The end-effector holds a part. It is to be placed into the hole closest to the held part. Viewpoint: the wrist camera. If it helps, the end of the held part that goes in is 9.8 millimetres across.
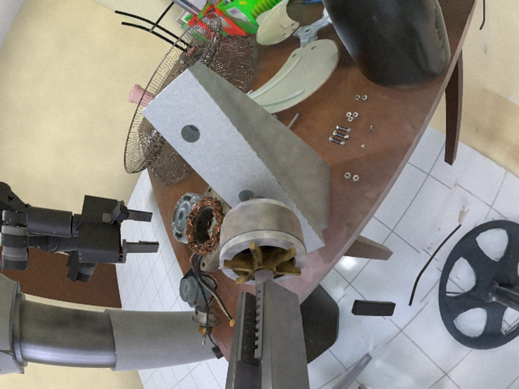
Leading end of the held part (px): (259, 200)
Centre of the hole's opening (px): (247, 196)
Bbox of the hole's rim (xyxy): [238, 189, 255, 203]
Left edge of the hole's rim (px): (238, 196)
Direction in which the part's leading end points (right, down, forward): [-0.04, -0.64, 0.77]
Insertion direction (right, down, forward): [-0.01, -0.64, 0.77]
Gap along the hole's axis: 2.5 mm
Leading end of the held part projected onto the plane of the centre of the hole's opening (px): (258, 198)
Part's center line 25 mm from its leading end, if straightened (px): (259, 224)
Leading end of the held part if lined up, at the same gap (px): (246, 198)
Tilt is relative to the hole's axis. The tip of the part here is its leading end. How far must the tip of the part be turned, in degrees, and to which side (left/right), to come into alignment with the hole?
2 degrees, right
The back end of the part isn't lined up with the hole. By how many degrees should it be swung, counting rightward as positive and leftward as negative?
-2°
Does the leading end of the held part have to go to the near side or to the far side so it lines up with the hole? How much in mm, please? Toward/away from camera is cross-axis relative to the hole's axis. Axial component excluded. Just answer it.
1.5 mm to the near side
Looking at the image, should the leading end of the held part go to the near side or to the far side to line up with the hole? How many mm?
1.5 mm to the near side
